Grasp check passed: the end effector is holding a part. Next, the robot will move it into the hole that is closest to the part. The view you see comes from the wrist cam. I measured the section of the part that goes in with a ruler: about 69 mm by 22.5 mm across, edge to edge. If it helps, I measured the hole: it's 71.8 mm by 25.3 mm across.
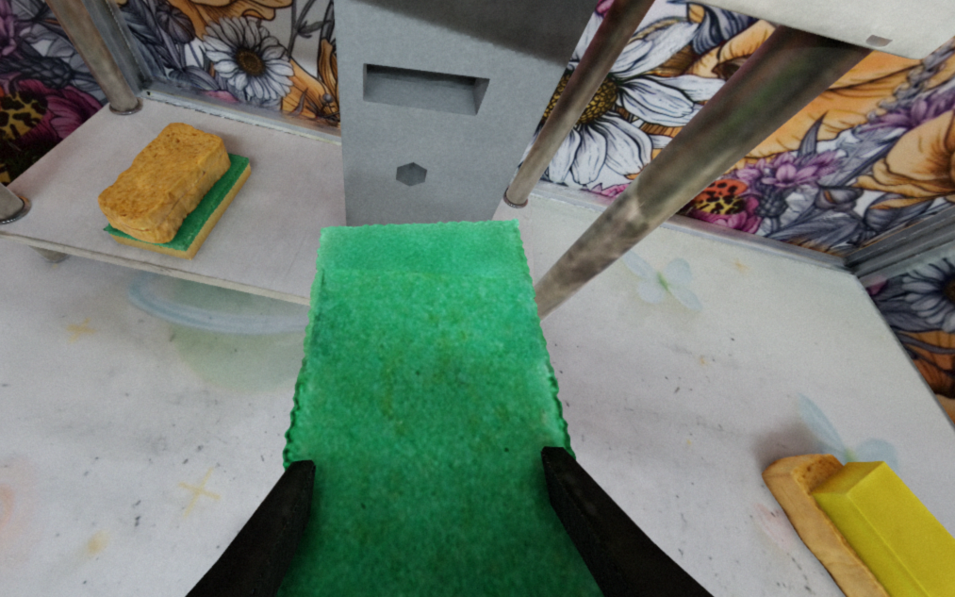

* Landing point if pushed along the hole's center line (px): [417, 72]
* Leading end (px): [419, 238]
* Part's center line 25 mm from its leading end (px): [421, 301]

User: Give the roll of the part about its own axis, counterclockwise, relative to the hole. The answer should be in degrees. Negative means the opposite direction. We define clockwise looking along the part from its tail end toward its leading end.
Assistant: 9

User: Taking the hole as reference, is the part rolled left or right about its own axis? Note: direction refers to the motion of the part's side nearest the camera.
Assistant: Left
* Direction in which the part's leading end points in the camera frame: [-0.03, -0.81, 0.58]
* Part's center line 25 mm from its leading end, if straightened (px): [420, 301]

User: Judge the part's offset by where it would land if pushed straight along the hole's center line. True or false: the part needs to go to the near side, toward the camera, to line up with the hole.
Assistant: False
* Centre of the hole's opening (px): [424, 91]
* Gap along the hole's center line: 112.5 mm
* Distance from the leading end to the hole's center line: 12.4 mm
